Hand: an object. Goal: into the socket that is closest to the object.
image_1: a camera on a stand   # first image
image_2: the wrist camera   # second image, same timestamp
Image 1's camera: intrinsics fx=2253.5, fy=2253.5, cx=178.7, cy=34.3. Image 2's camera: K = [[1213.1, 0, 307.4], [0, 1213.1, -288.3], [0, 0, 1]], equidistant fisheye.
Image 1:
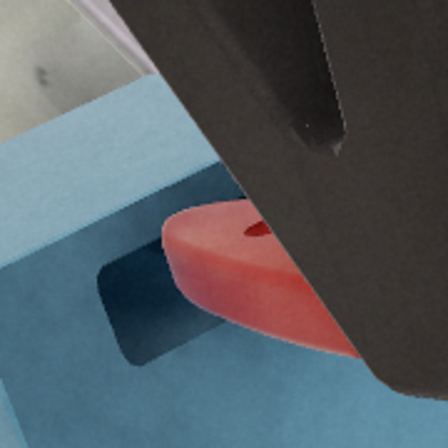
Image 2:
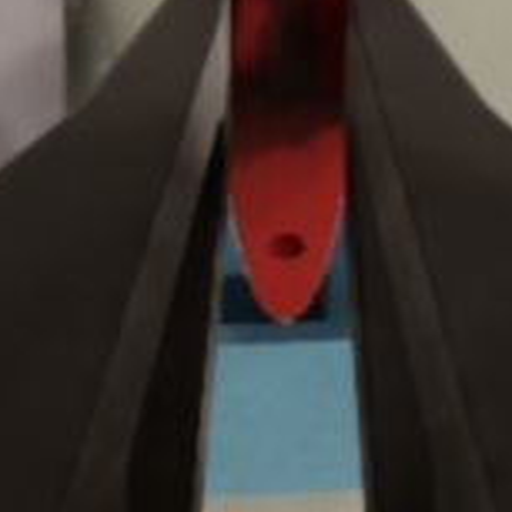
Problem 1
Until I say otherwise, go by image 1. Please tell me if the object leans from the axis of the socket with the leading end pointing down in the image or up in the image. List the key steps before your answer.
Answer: Leading end at (184, 245)
10 mm back along its center line: (253, 255)
If it were straight, that would be at (251, 259)
The difference has a component of 4.8 px up in the image
At about 15.28 px/mm, that's 4.8 / 15.28 = 0.3 mm
Its back end leans asin(0.3 / 10) = 2° that way, so its leading end points down in the image
=> Down
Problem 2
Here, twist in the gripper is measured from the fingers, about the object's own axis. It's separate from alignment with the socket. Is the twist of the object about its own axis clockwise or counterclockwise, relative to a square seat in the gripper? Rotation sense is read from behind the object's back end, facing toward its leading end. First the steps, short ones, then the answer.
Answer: Across its leading end, its midline runs from (172, 212) to (196, 278)
Square in the fingers, that would run from (174, 211) to (194, 279)
So it's rolled about 3° counterclockwise
=> Counterclockwise
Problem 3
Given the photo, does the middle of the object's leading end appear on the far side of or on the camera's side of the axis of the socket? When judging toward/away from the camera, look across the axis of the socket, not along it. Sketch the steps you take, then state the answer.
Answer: Image 1: leading end at (184, 245), socket at (201, 275)
Image 2: leading end at (283, 306), socket at (269, 298)
Let g be the gap along the axis, d the offset away from image 1's camera, and s the offset downward in image 1
s ≈ -1.8 mm
In image 1 it looks -1.6 mm out along the axis: 0.46 g + 0.89 d + 0.01 s = -1.6
In image 2 it looks 1.7 mm across the axis (right is positive): -0.87 d + 0.5 s = 1.7
Solving: g = 2.3 mm, d = -3.0 mm
=> Camera's side
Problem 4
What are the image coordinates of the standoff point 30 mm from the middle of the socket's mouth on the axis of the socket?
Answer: (429, 328)
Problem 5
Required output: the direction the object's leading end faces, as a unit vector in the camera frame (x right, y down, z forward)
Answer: [-0.45, 0.02, 0.89]
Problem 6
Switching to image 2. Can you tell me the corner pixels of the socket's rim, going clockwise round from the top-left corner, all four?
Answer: (203, 275), (330, 271), (337, 320), (205, 325)
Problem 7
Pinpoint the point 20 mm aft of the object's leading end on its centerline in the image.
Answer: (285, 196)
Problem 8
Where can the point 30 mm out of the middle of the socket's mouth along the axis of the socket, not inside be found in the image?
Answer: (276, 122)
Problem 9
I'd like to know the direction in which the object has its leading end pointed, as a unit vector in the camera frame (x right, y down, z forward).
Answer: [-0.02, 0.90, 0.43]
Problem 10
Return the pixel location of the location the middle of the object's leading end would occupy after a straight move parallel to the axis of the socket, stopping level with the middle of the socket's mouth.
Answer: (283, 318)
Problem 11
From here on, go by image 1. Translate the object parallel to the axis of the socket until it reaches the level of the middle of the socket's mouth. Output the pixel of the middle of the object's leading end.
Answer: (169, 242)
